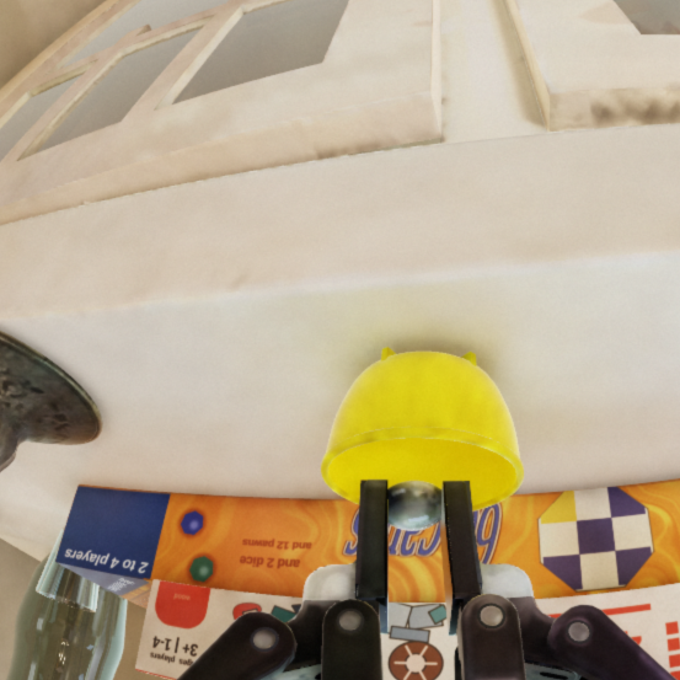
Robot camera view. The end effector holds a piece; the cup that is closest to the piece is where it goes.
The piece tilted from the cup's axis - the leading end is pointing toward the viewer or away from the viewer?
away
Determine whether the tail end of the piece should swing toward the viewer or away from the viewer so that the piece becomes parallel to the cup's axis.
away
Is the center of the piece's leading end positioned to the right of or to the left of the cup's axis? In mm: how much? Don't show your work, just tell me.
left, 2.4 mm
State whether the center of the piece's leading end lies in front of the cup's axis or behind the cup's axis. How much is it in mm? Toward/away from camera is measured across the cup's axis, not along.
in front, 0.2 mm
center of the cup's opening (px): (422, 481)
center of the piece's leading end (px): (413, 497)
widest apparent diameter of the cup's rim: 188 px
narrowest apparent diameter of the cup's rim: 76 px
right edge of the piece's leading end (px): (444, 496)
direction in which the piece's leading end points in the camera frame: [-0.02, -0.48, 0.88]
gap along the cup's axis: 5.0 mm
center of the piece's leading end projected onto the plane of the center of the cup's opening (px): (413, 481)
